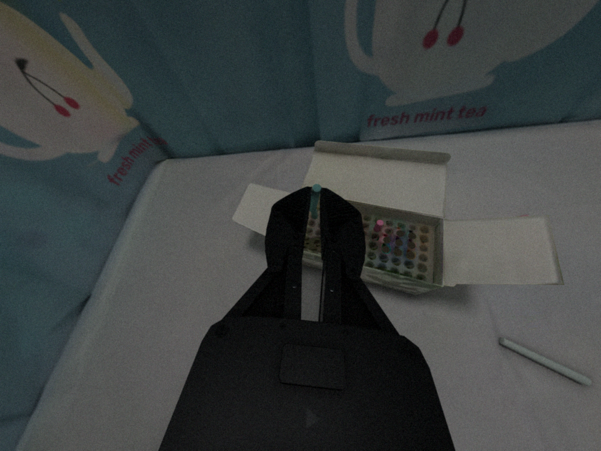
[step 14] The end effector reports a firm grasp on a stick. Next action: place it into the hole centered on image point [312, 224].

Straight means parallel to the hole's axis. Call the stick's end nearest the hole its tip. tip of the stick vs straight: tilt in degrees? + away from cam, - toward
+16°
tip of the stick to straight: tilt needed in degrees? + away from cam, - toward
-16°
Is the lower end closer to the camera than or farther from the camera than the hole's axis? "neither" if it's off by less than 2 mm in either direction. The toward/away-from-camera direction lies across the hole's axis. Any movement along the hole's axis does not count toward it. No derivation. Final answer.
Farther
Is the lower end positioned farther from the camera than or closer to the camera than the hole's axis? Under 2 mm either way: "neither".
Farther
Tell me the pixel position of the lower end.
(312, 209)
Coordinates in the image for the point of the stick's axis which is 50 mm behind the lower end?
(315, 195)
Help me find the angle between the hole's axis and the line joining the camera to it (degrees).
27°
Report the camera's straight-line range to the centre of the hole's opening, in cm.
26.3 cm
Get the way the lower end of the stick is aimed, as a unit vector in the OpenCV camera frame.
[0.01, 0.18, 0.98]
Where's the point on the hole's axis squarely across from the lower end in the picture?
(310, 214)
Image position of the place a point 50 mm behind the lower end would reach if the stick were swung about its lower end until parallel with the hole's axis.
(308, 184)
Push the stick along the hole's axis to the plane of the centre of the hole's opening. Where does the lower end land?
(314, 219)
